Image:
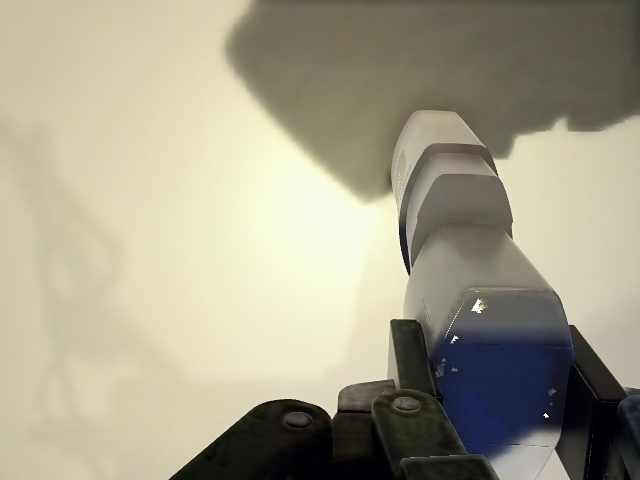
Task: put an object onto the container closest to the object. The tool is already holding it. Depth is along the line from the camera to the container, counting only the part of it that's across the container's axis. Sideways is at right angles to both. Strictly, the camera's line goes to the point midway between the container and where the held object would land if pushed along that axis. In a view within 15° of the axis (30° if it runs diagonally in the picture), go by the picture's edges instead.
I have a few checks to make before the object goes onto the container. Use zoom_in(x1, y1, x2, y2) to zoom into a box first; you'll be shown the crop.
zoom_in(250, 90, 640, 480)
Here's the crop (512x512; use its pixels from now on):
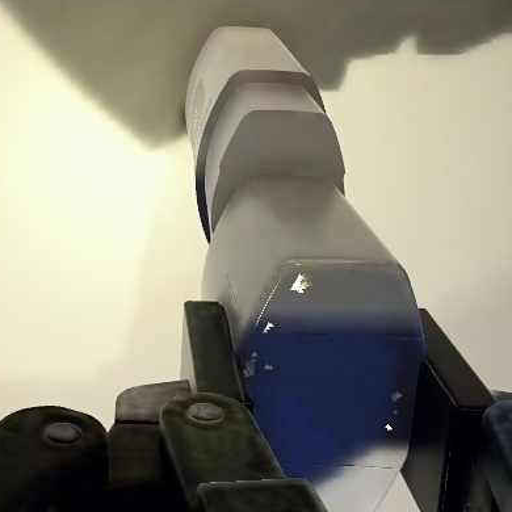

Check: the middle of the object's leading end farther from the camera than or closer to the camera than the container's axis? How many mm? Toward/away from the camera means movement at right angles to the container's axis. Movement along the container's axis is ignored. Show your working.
Leading end at [276, 286], container at [277, 212]
Gap along the axis ≈ 1.9 mm
Pushed straight on, it lands at [275, 282]
Its miss has a component of 66.6 px farther from the camera
Scale that way ≈ 4.8 px/mm
Offset = 66.6 / 4.8 = 13.9 mm
Final answer: farther, 13.9 mm

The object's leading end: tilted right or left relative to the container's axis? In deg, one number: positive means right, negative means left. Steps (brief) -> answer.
Leading end at [276, 286]
30 mm back along its center line: [307, 358]
If it were straight, that would be at [298, 357]
The difference has a component of 8.8 px right
At about 6.11 px/mm, that's 8.8 / 6.11 = 1.4 mm
Its tail end leans asin(1.4 / 30) = 3° that way, so its leading end points left
Final answer: -3

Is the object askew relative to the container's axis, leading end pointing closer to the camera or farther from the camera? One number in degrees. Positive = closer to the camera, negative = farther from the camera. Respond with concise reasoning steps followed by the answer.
Leading end at [276, 286]
30 mm back along its center line: [307, 358]
If it were straight, that would be at [298, 357]
The difference has a component of 3.3 px farther from the camera
At about 5.45 px/mm, that's 3.3 / 5.45 = 0.6 mm
Its tail end leans asin(0.6 / 30) = 1° that way, so its leading end points closer to the camera
Final answer: +1

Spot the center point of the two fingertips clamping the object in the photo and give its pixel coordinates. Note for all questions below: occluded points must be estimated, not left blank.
[297, 356]

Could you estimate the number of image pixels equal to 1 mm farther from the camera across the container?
4.9

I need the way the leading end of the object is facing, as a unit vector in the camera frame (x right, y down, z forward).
[0.01, -0.31, 0.95]

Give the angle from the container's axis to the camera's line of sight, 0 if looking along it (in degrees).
20 deg

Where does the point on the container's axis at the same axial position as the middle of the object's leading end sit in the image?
[278, 215]
